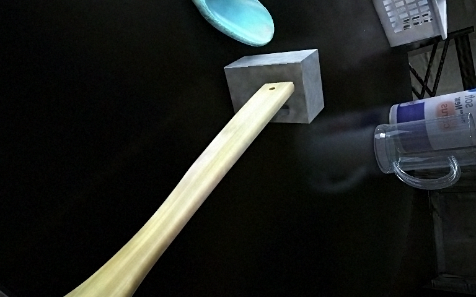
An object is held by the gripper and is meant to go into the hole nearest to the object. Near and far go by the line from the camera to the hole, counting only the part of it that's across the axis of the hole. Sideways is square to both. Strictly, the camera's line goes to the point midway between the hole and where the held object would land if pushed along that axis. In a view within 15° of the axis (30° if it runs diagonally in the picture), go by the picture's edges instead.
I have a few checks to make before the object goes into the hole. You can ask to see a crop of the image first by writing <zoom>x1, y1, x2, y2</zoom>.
<zoom>200, 10, 370, 180</zoom>
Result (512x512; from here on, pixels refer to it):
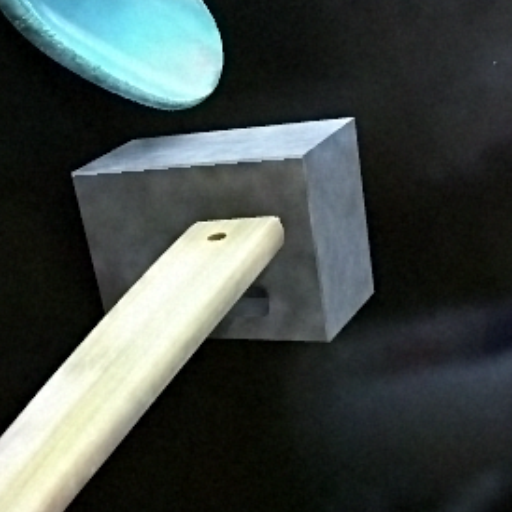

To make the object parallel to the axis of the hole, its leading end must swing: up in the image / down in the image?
Down

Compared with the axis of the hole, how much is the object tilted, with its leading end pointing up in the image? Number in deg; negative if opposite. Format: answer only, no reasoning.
7

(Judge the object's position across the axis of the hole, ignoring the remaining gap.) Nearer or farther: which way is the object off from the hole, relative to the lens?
Nearer
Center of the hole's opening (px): (226, 299)
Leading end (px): (239, 231)
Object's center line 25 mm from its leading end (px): (202, 276)
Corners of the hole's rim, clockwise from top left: (181, 282), (266, 282), (272, 317), (188, 316)
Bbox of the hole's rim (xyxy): [181, 282, 272, 317]
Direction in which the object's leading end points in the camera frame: [0.46, -0.57, 0.68]

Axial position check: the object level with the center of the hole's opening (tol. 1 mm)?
No
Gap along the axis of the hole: 9.6 mm
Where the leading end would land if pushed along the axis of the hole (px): (254, 219)
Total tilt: 7 degrees
